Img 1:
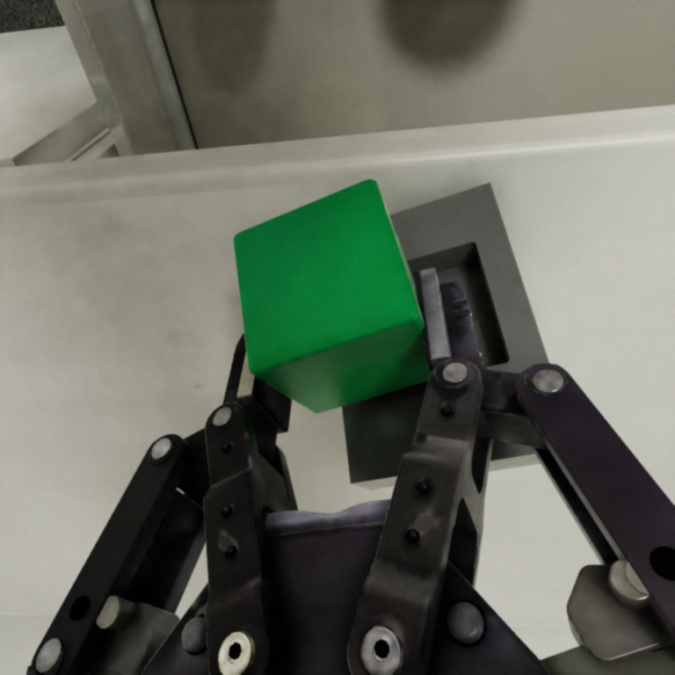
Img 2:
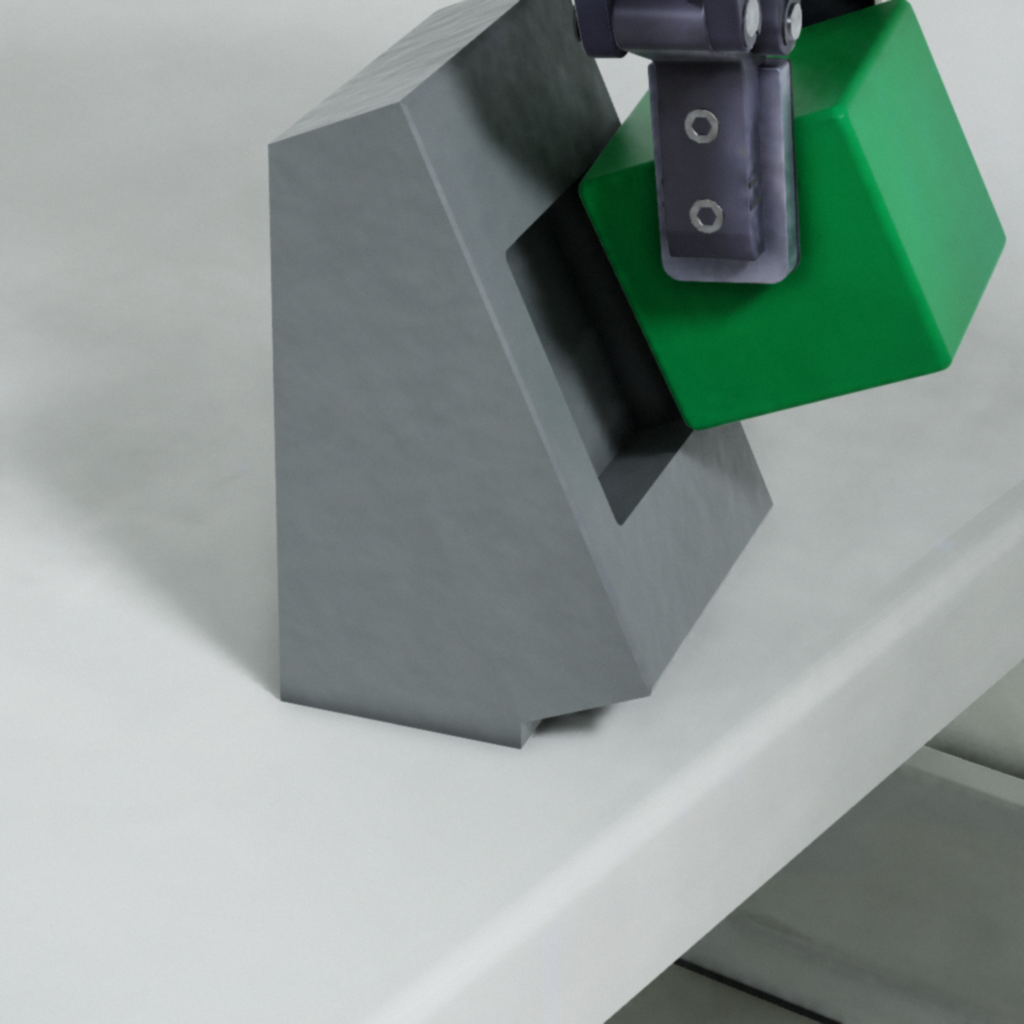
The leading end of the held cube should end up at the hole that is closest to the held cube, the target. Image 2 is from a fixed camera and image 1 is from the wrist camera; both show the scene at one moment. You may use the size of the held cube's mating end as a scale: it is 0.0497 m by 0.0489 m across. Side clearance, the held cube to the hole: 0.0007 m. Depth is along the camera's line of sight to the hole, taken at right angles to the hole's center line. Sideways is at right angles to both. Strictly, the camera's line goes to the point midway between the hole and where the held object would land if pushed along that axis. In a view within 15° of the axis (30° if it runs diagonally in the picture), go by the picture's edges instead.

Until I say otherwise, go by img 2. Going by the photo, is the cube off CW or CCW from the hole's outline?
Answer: It's off 5.5° CCW.
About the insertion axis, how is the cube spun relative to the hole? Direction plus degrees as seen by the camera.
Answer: CCW 5.5°
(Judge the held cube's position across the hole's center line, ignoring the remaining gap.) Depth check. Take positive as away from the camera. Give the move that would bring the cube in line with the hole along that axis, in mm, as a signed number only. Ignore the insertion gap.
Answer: -21.1
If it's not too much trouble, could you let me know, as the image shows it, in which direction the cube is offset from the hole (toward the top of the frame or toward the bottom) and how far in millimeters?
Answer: Toward the top of the frame, 11.3 mm
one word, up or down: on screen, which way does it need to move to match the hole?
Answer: down
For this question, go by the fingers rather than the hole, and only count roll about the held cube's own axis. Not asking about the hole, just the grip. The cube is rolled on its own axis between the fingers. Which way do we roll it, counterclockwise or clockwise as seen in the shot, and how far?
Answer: Clockwise, 6.8°
